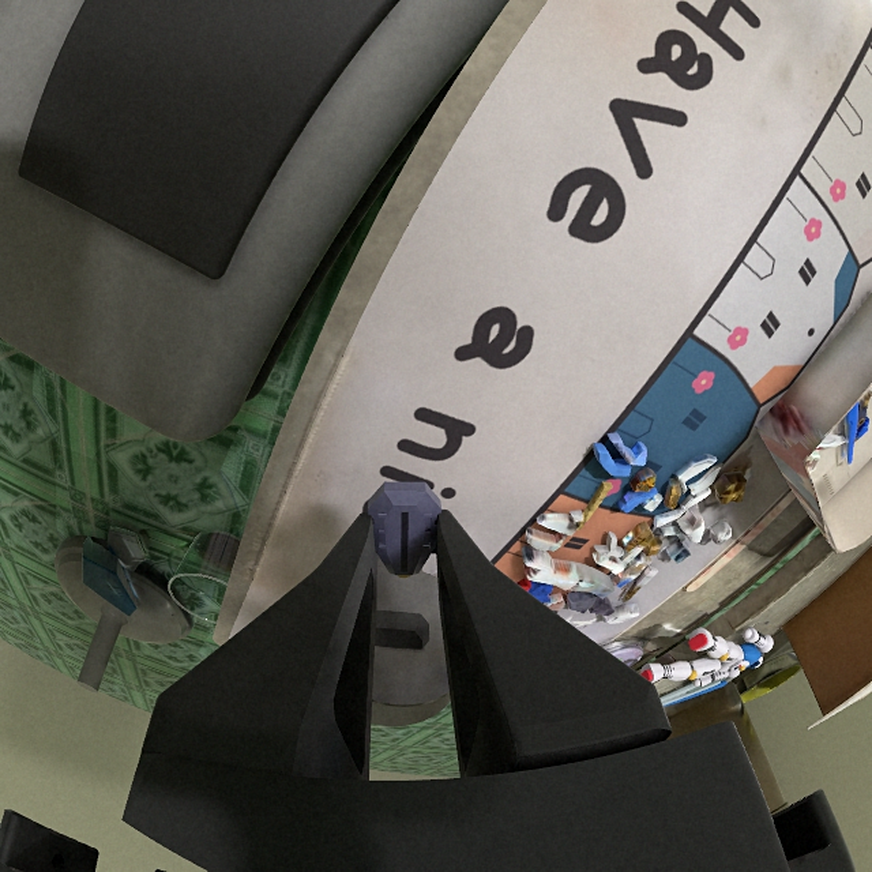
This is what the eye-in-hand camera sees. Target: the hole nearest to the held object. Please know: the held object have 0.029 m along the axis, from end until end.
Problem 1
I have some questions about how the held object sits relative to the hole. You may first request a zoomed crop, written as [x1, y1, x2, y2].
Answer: [280, 460, 560, 740]
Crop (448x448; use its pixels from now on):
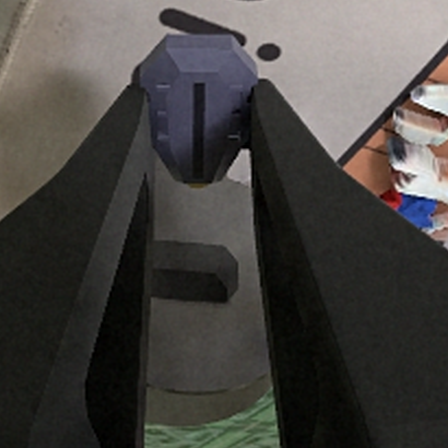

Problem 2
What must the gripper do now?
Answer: Swing the held object's tail end 10° right and 7° closer to the camera, pivoting on its leading end. Shift the held object 3 mm right and 6 mm farther from the camera. Then slide it straight in.

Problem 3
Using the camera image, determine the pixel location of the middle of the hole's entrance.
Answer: (189, 271)

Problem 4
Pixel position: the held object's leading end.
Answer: (197, 178)

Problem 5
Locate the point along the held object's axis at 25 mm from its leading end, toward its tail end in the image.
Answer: (199, 61)

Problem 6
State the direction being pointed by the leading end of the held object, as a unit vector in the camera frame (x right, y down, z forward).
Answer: [-0.05, 0.89, 0.45]

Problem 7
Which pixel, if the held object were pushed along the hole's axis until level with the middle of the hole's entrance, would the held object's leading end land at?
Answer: (168, 290)

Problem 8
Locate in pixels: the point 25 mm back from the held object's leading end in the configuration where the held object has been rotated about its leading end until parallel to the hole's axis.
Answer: (223, 80)

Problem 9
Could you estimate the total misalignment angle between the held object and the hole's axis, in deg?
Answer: 12°
